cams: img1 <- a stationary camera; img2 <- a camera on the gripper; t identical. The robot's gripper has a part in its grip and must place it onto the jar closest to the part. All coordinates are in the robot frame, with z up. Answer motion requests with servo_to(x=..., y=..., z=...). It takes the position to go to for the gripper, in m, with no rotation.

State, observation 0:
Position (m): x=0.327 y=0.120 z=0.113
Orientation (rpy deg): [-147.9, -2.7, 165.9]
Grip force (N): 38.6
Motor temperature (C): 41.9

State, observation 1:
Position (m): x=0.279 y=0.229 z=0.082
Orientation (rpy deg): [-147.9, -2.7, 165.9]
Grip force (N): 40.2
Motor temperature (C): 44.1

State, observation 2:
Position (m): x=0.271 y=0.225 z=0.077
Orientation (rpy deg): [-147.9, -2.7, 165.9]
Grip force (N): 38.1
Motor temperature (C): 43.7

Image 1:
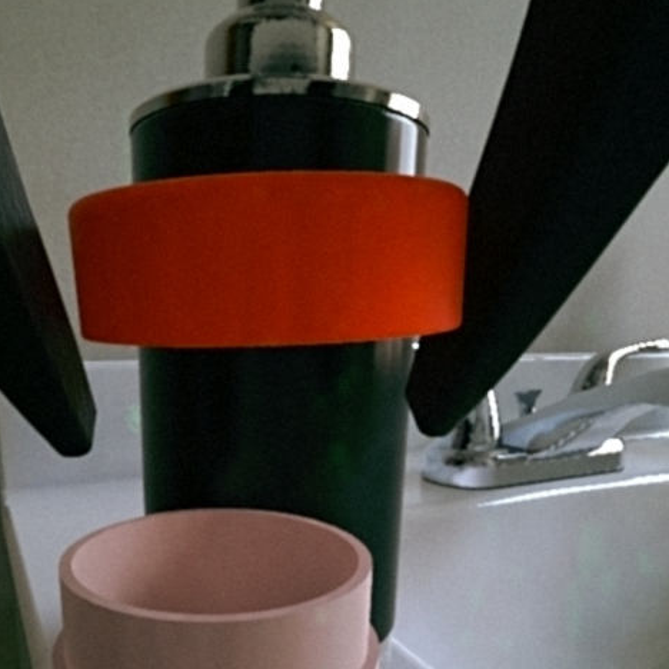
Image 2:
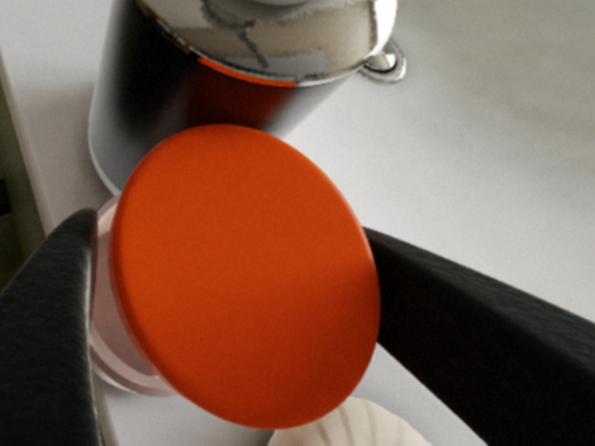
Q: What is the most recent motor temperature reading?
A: 43.7 C
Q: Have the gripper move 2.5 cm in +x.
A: servo_to(x=0.296, y=0.225, z=0.077)
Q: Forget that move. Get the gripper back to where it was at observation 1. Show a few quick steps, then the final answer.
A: Now at x=0.271 y=0.225 z=0.077
Move by x=0.008 y=0.004 z=0.005
x: 0.271 + 0.008 = 0.279
y: 0.225 + 0.004 = 0.229
z: 0.077 + 0.005 = 0.082
Answer: servo_to(x=0.279, y=0.229, z=0.082)
